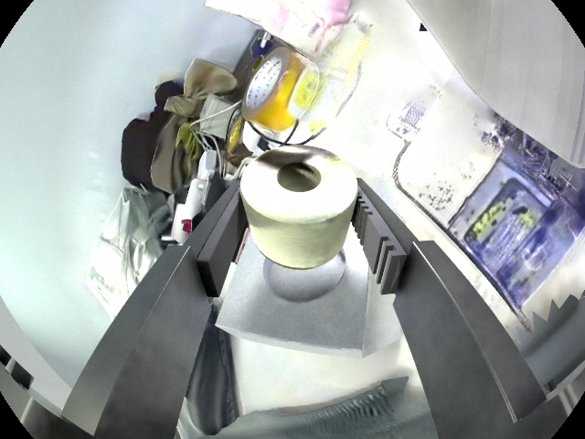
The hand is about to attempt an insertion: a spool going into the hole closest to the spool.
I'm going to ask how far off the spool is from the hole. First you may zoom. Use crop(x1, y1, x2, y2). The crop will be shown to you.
crop(200, 130, 440, 370)
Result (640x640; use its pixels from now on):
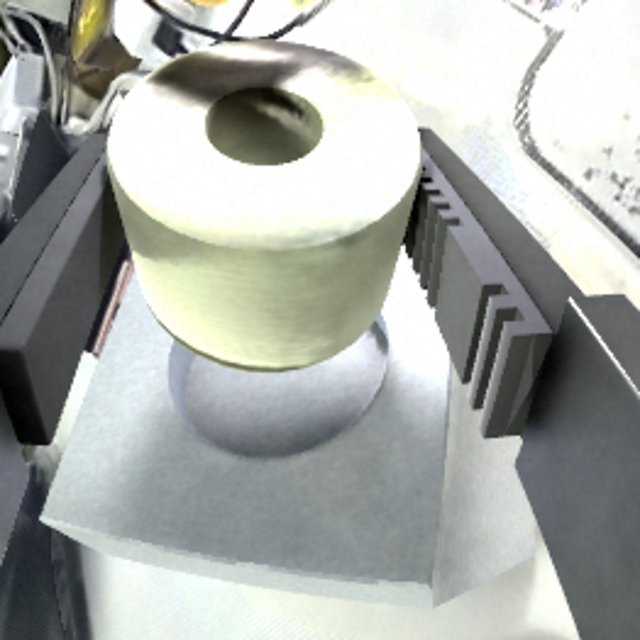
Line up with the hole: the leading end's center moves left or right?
Left
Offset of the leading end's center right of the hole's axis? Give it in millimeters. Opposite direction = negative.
5
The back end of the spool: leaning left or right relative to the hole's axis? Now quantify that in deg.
Right, 13.1 degrees
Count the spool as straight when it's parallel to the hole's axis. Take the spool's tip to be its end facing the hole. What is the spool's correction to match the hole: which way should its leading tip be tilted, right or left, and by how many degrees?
Right, 13.1 degrees
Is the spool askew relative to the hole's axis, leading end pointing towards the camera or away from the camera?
Away
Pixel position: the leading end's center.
(265, 261)
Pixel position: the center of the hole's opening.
(274, 350)
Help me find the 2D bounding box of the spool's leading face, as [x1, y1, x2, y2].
[141, 171, 389, 375]
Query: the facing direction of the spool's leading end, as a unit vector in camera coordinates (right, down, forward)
[0.02, 0.63, 0.78]
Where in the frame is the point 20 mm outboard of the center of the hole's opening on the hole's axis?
(245, 293)
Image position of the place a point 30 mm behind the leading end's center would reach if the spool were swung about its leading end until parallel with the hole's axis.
(206, 122)
